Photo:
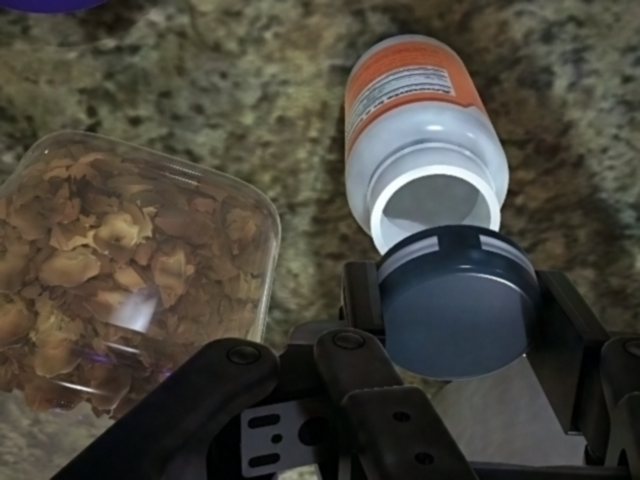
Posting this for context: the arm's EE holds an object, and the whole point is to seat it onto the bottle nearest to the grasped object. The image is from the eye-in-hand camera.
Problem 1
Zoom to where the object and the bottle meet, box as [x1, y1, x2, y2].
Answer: [300, 60, 600, 360]
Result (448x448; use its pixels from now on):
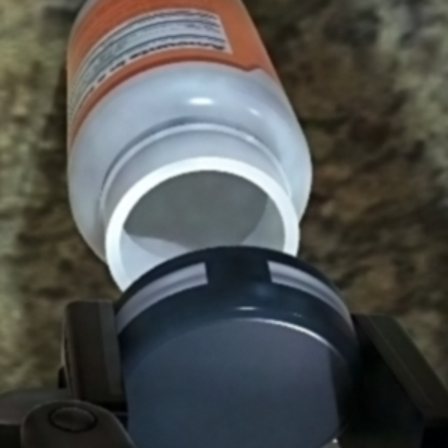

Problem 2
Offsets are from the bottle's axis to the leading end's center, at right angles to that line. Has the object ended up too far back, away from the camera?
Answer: No

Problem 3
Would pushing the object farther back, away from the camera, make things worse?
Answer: No

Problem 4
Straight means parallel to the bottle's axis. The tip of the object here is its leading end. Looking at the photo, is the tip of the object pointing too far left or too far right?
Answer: It's pointing too far right.

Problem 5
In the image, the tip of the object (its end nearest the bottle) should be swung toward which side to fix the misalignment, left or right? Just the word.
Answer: left

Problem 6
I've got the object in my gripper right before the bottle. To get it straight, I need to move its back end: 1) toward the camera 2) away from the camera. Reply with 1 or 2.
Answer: 1

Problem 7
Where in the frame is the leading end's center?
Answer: (224, 336)

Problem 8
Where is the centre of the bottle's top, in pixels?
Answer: (201, 244)

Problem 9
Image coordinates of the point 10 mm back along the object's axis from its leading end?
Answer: (231, 382)

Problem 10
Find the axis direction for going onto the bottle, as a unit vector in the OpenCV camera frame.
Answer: [0.03, -0.52, 0.85]

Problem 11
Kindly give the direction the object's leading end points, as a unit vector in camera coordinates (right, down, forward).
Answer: [0.03, -0.66, 0.75]

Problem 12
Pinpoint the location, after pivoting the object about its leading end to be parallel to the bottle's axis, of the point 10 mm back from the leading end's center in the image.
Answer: (233, 375)

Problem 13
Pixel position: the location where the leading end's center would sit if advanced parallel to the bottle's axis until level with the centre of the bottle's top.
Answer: (201, 232)
